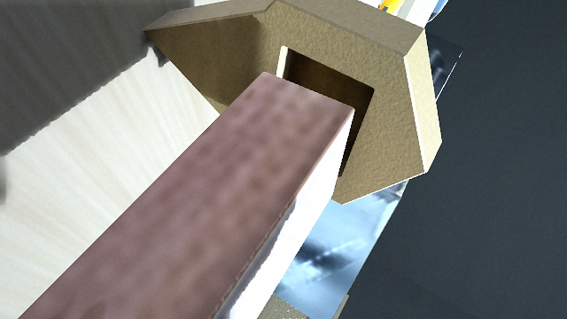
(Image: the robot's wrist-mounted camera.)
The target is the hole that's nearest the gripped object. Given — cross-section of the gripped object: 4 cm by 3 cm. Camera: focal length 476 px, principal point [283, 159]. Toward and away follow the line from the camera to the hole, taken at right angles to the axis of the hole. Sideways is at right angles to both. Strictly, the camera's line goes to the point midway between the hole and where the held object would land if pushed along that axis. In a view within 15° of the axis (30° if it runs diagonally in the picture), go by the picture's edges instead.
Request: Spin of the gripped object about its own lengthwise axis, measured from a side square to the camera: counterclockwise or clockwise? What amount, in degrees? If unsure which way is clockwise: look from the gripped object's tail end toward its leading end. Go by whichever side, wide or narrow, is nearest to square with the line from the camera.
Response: 20 degrees counterclockwise

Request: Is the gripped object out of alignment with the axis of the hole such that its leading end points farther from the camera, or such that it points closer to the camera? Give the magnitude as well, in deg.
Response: 1 degree farther

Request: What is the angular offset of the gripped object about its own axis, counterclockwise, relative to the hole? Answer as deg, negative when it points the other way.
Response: 4

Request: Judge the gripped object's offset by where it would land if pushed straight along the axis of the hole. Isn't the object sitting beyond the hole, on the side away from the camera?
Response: Yes

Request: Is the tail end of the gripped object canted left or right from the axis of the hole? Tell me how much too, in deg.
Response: 1 degree right

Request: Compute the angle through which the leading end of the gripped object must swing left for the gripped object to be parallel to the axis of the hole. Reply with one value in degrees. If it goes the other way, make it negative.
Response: -1

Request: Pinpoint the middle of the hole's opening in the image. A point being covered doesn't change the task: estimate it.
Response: [313, 116]

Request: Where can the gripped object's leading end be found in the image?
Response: [300, 136]

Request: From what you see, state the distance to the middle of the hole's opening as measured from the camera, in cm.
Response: 15.3 cm

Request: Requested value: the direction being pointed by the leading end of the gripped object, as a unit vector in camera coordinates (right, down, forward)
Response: [0.47, -0.62, 0.63]

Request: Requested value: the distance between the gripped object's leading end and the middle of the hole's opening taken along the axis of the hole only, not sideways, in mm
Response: 5.9

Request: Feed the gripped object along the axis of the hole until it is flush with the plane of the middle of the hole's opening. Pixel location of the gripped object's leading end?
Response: [309, 125]

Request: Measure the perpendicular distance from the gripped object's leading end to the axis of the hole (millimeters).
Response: 4.7
